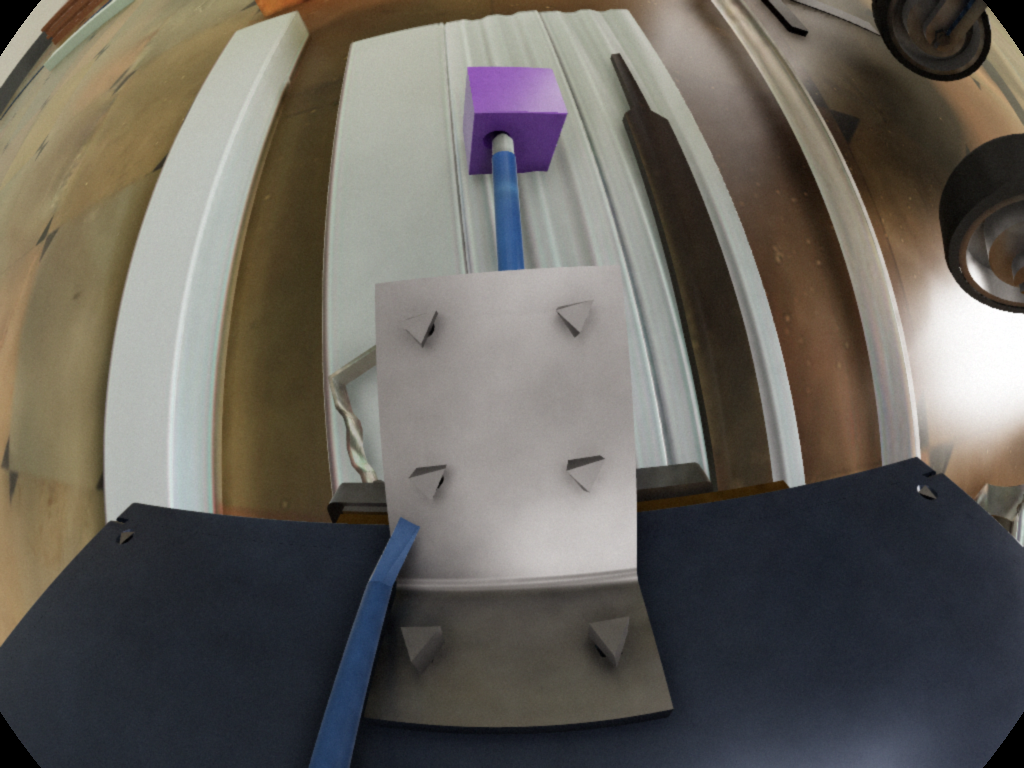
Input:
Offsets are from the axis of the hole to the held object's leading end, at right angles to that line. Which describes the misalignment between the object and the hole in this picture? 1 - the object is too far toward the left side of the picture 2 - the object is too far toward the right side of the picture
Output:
2
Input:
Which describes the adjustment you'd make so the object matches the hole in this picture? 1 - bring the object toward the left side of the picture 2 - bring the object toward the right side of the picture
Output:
1
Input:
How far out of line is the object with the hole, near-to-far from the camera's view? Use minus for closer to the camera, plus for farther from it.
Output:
-4 mm
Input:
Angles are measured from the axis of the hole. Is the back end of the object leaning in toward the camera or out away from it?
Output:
away
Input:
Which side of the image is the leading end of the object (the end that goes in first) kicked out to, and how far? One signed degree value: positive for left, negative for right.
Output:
-5°
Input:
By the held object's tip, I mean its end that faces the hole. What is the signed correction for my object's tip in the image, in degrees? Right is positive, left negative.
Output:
-5°
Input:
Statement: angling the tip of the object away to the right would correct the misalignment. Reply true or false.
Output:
false
